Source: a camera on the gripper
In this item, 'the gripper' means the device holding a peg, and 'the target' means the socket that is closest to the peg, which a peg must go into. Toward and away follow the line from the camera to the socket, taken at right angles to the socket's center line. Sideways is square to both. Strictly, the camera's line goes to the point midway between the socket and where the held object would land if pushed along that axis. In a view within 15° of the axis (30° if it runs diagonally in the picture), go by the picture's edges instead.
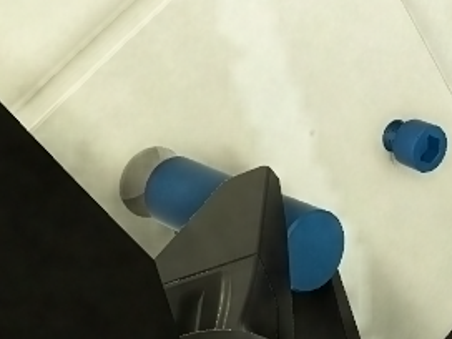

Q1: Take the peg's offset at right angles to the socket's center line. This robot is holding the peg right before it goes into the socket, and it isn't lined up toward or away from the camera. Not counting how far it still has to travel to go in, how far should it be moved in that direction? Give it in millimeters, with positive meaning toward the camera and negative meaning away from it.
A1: +3 mm
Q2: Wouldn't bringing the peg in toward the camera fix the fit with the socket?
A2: Yes
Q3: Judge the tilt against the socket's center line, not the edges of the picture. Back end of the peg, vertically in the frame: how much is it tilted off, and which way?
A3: 5.0°, up
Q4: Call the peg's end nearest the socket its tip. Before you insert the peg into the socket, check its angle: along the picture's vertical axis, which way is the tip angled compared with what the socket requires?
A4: Down
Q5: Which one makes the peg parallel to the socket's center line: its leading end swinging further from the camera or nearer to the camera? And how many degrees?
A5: 1.3° further
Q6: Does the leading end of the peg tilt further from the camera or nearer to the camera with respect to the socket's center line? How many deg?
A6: 1.3° nearer
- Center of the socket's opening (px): (153, 182)
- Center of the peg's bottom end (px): (174, 190)
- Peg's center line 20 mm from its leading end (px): (224, 212)
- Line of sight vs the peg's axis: 34.8°
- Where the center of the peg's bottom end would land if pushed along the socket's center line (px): (165, 184)
